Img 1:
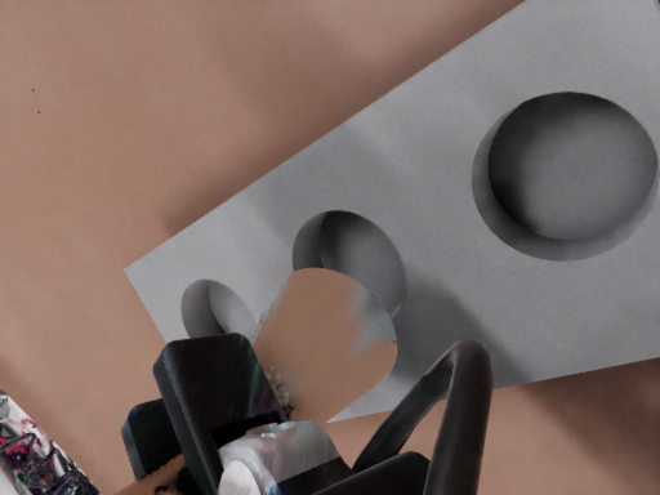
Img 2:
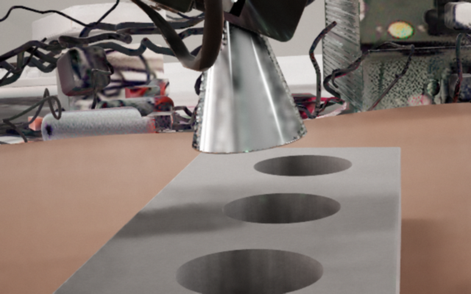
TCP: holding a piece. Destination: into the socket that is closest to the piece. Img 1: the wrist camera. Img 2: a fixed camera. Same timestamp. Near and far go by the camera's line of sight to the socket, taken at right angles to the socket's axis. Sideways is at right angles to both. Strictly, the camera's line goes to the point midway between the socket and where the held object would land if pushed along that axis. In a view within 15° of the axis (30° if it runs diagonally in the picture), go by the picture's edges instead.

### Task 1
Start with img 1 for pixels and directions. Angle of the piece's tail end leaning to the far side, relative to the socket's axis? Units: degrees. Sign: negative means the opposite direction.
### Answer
-1
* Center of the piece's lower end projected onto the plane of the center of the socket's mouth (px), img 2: (252, 210)
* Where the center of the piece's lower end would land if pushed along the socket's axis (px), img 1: (368, 294)
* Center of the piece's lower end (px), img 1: (329, 331)
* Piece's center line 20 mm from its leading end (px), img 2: (242, 87)
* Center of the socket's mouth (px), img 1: (345, 272)
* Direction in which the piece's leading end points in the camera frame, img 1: [0.42, -0.39, 0.82]
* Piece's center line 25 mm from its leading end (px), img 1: (290, 380)
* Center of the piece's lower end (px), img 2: (249, 139)
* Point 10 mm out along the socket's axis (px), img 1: (331, 283)
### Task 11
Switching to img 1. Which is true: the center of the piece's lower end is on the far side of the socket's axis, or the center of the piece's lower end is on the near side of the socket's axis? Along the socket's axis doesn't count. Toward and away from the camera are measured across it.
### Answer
Near side
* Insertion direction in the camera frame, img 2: [0.04, 0.98, 0.19]
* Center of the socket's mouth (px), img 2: (281, 207)
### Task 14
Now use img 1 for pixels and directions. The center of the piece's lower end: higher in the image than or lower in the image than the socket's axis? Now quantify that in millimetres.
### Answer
11.4 mm lower
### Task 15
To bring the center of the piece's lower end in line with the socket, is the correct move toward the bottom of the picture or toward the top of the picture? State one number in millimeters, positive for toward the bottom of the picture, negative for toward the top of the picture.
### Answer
-11.4
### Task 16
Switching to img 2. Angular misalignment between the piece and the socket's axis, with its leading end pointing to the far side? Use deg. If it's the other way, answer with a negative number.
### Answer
2
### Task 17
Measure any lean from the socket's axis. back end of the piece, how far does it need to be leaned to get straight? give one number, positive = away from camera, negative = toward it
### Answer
+2°
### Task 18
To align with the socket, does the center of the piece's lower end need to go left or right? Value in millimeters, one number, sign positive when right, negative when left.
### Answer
11.2
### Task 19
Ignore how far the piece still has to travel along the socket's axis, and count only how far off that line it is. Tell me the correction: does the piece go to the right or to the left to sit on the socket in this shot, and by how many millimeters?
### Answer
To the right, 11.2 millimeters
